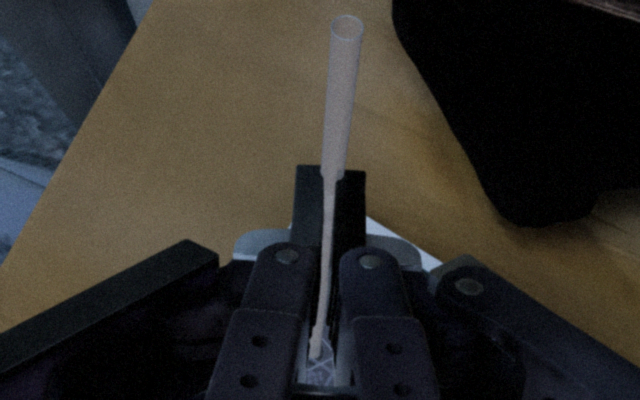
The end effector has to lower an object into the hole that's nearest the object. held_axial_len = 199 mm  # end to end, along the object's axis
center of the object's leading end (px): [313, 351]
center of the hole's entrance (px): [313, 349]
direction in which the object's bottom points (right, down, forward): [-0.04, 0.48, 0.88]
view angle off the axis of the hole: 4°
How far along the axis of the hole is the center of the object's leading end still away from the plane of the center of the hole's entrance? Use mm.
Hard to tell from nearly end-on: roughly 0 to 7 mm. A side view would settle it.
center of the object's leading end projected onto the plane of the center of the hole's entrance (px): [313, 351]
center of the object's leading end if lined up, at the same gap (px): [313, 348]
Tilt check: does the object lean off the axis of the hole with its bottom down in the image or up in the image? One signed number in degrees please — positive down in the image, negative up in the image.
14
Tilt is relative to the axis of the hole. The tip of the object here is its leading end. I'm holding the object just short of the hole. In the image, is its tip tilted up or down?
Down
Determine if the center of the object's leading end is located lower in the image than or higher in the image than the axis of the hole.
lower
